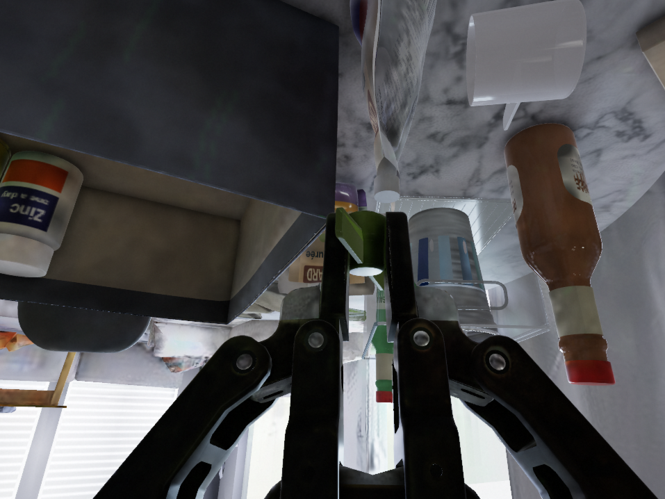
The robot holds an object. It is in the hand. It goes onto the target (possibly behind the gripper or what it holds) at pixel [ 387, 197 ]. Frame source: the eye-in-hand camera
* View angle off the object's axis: 66 degrees

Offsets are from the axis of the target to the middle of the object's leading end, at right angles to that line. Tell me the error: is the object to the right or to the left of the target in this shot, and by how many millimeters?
To the left, 9 millimeters
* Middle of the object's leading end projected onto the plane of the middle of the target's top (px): (364, 192)
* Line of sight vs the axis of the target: 61 degrees
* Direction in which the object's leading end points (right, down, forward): [0.01, -0.93, 0.36]
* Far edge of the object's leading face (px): (364, 227)

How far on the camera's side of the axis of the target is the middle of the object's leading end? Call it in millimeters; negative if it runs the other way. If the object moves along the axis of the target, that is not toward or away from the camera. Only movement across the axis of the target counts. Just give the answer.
4

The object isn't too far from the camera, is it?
No, it isn't.

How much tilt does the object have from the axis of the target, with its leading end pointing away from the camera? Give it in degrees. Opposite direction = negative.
-2

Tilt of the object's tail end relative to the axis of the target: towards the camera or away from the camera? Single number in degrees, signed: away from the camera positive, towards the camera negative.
2
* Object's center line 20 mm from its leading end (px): (364, 270)
